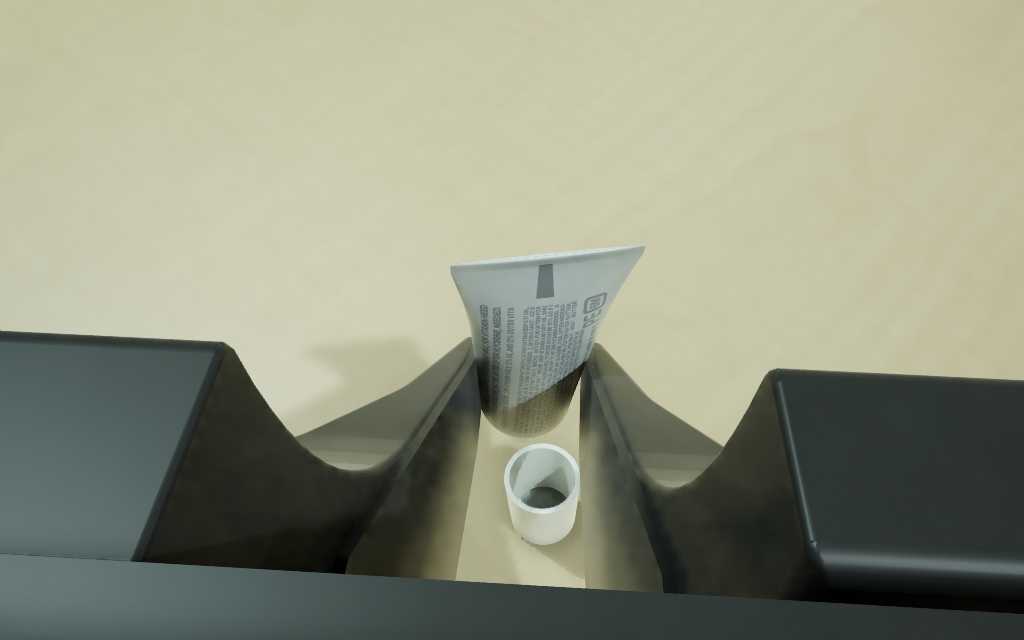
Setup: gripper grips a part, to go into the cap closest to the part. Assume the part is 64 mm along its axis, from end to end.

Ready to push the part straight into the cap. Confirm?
No. Swing the part's back end 4° left and 8° to the far side, pivoting on its lower end. Shift the part 4 mm right and 4 mm to the near side. Then push it straight in.

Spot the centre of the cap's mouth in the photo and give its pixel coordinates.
(542, 477)

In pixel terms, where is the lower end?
(520, 426)

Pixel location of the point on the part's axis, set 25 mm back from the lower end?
(528, 374)

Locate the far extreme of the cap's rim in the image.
(541, 448)

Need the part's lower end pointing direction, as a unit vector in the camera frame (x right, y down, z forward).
[-0.05, 0.44, 0.90]

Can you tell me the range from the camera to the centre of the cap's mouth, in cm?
18.8 cm

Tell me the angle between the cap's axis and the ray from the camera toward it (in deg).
24

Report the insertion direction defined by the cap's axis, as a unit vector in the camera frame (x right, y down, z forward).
[0.03, 0.56, 0.83]

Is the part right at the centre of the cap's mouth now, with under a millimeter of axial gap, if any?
no

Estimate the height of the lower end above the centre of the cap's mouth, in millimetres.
15

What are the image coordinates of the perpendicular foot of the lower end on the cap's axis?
(542, 444)

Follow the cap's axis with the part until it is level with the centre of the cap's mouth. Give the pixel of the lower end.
(521, 460)

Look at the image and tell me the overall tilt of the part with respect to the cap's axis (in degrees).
9
